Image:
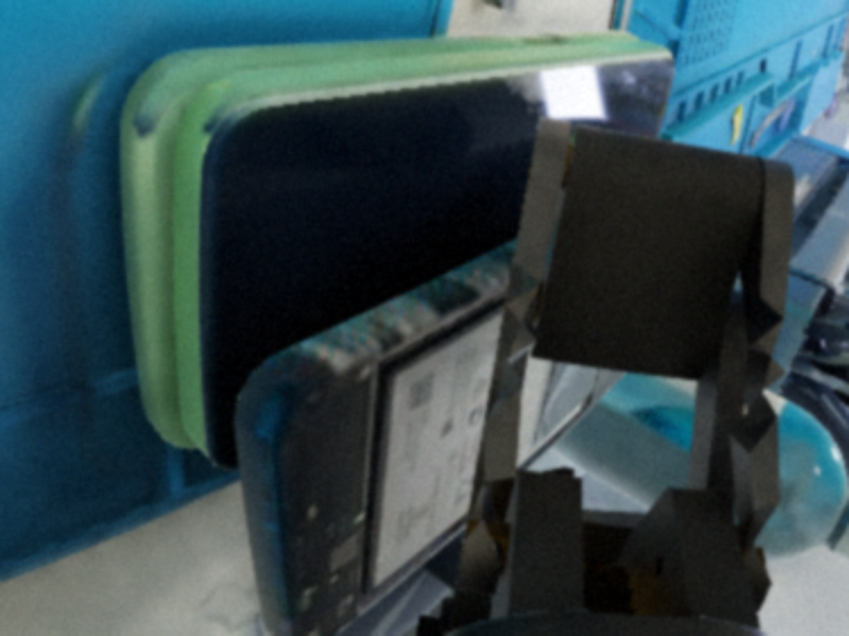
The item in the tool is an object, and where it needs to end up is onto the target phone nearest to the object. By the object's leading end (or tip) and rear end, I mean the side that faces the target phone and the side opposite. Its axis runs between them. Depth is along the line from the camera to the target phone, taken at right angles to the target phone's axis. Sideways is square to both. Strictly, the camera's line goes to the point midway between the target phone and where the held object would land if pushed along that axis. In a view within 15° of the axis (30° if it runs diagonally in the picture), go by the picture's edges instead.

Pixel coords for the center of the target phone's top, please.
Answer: [509, 219]
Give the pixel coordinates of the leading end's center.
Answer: [524, 350]
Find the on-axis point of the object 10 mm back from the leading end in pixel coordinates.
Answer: [559, 367]
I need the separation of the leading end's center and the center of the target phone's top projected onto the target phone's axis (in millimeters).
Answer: 14
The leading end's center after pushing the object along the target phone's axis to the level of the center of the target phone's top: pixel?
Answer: [478, 323]
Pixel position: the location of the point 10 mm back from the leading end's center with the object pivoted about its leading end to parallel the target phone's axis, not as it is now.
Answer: [558, 369]
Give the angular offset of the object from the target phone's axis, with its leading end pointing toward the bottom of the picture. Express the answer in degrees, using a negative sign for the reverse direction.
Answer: 2
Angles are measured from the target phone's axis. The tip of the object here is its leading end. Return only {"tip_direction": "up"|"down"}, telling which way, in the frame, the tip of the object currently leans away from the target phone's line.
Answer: {"tip_direction": "down"}
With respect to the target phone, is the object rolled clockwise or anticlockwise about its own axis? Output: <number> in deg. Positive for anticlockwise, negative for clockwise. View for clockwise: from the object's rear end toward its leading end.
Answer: 1
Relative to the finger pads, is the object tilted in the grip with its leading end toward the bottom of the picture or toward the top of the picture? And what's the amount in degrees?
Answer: 0 deg
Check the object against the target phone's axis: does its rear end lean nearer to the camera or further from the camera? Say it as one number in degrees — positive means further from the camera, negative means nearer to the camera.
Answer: 1
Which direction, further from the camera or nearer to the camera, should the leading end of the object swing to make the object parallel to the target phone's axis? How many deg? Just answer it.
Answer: 1 deg further
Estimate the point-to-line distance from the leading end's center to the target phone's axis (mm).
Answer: 29
